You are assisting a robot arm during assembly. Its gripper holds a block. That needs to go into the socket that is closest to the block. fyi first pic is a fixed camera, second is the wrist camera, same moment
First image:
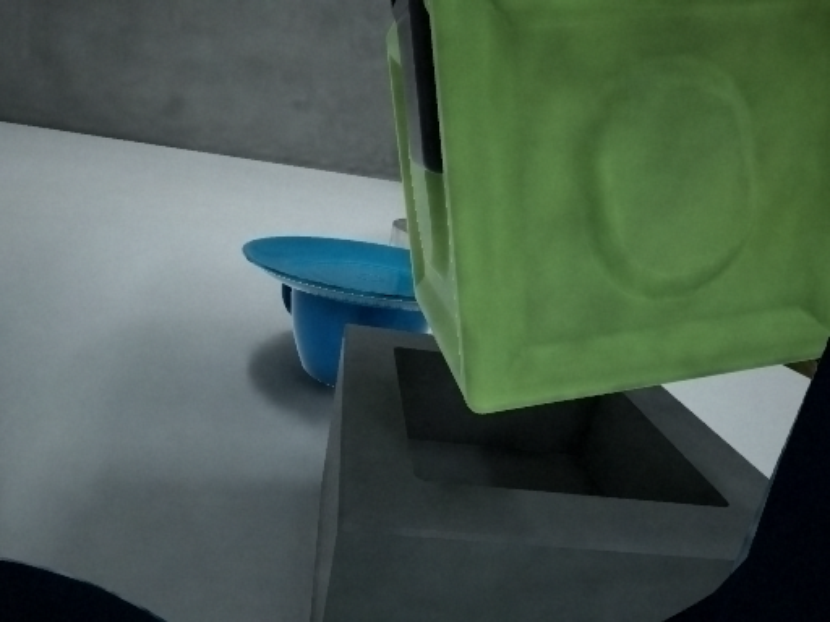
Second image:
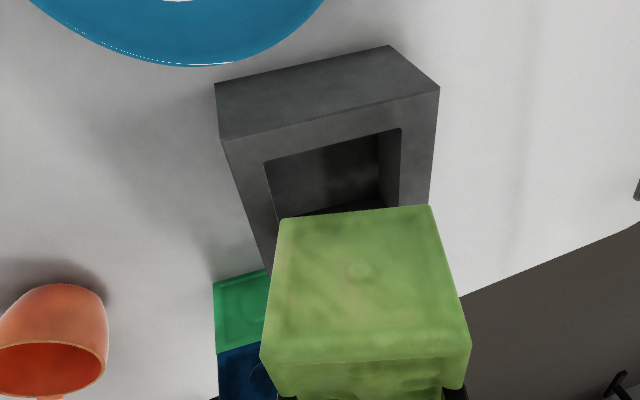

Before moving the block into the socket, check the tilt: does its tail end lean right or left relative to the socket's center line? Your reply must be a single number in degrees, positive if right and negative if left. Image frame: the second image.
-15
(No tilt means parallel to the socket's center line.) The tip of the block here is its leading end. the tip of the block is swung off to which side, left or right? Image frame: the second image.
right
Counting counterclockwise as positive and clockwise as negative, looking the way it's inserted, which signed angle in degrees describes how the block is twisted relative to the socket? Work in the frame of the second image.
2°
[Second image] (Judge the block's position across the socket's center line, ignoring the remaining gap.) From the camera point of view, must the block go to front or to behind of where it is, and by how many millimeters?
To front, 12.0 mm
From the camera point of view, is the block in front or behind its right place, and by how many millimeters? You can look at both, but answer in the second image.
Behind, 12.0 mm
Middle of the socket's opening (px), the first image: (533, 412)
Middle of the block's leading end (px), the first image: (586, 323)
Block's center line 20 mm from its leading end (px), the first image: (585, 210)
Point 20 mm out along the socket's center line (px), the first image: (556, 323)
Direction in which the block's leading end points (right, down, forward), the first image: [0.10, 0.95, 0.31]
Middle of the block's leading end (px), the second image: (359, 257)
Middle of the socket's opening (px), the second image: (339, 197)
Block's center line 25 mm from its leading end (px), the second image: (363, 311)
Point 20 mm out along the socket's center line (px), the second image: (353, 229)
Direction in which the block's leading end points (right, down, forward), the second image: [0.03, -0.66, 0.75]
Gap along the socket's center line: 24.5 mm
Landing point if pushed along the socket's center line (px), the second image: (341, 217)
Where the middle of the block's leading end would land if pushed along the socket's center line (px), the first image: (552, 443)
